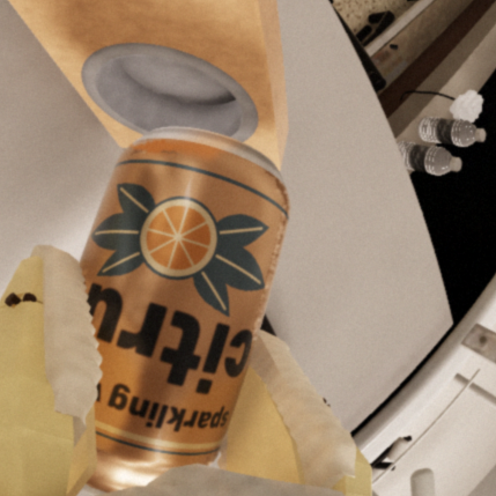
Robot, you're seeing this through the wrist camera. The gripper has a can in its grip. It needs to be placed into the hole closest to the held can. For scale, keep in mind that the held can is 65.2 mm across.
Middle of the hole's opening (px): (167, 104)
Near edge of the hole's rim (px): (175, 60)
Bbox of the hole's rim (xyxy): [95, 54, 242, 142]
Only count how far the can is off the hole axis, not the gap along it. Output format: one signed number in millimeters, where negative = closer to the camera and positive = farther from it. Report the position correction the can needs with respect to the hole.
18.6
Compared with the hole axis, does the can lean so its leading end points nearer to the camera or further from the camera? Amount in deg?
Nearer, 3°
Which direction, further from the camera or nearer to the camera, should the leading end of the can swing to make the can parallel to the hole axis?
Further
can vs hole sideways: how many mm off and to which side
23.6 mm, right
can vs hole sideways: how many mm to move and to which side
23.6 mm, left
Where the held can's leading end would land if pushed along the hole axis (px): (228, 99)
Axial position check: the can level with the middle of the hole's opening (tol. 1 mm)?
No
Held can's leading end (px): (211, 160)
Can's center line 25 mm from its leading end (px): (191, 224)
